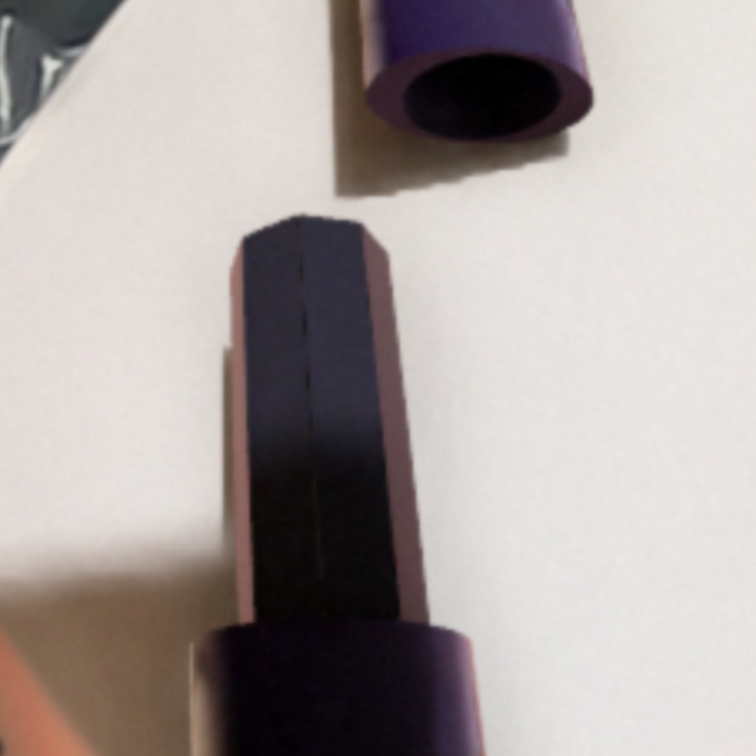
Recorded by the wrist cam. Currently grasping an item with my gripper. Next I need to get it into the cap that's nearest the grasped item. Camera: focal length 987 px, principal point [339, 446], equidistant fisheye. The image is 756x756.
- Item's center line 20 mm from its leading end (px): [322, 474]
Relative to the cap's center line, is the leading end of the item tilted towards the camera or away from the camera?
Away
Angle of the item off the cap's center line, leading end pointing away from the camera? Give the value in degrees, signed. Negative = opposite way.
12
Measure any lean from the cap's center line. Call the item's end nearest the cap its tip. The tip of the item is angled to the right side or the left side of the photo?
It is angled to the left side.
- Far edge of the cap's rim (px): [479, 139]
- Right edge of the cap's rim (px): [562, 95]
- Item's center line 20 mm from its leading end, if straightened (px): [318, 491]
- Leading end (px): [308, 263]
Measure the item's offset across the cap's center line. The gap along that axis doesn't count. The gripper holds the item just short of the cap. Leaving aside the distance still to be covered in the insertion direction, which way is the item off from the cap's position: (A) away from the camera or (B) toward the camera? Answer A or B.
A
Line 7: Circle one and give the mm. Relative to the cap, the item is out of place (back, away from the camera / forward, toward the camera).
Back, away from the camera, 2.1 mm
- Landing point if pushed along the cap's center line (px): [303, 124]
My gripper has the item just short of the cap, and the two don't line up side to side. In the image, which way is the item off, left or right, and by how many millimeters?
Left, 16.4 mm
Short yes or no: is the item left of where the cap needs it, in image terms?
Yes
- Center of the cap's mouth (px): [482, 98]
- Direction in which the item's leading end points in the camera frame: [-0.07, -0.90, 0.43]
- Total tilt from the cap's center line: 12 deg
